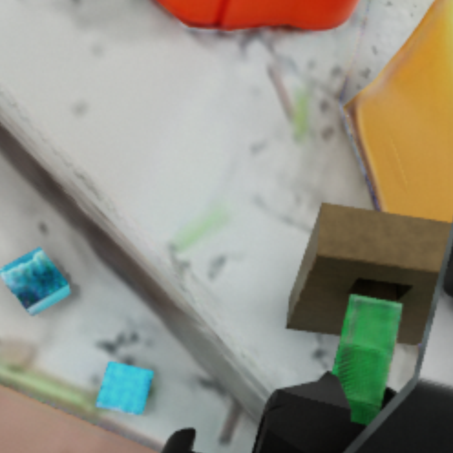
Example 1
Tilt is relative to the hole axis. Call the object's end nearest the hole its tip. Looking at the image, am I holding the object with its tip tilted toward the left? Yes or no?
No
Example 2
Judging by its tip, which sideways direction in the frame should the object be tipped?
Left
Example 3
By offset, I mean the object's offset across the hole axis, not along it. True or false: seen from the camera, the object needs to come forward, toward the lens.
True
